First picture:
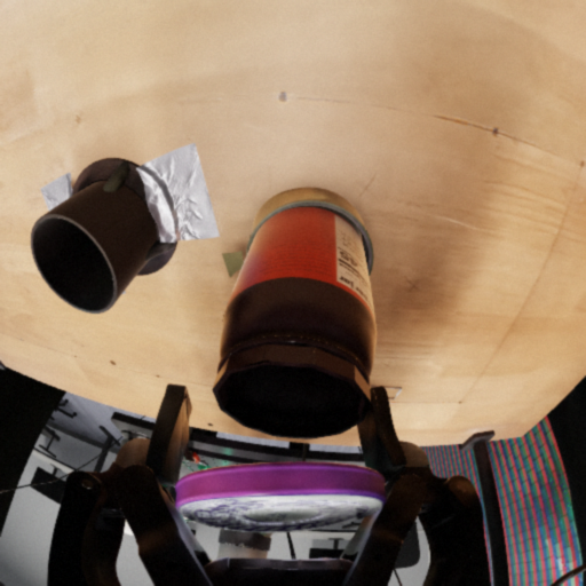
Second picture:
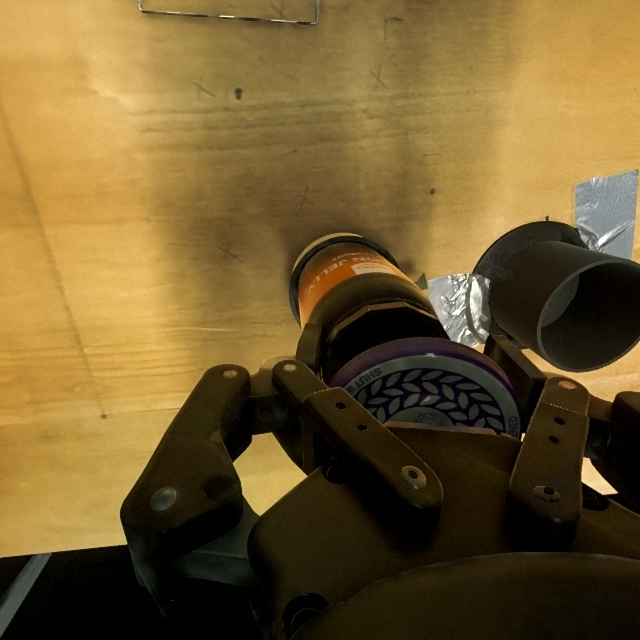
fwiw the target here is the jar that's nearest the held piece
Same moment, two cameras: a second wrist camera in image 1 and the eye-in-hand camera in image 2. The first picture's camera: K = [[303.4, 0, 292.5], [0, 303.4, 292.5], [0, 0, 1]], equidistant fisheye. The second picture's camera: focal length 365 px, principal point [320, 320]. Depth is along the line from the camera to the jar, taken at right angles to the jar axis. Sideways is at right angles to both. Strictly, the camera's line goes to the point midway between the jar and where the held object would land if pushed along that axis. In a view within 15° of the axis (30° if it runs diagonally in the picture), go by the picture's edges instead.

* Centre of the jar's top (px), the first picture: [289, 408]
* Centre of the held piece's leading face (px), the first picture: [280, 496]
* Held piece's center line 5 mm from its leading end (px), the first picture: [281, 511]
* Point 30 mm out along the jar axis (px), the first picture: [280, 483]
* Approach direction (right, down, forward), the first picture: [0.10, -0.63, 0.77]
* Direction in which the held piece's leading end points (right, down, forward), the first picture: [-0.06, -0.60, 0.80]
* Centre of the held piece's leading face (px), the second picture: [414, 422]
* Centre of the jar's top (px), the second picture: [389, 371]
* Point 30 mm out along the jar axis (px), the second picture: [412, 412]
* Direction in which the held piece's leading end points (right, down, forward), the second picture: [0.07, -0.41, 0.91]
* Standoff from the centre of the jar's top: 35.0 mm
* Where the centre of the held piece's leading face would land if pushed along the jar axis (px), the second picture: [388, 372]
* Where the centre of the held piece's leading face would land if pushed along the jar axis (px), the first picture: [291, 408]
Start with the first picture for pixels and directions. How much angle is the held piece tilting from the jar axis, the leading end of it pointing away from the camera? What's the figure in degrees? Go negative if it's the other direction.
+3
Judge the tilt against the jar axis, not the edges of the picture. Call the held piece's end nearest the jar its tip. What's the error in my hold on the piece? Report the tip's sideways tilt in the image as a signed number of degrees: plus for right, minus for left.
-9°
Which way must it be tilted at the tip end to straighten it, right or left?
right
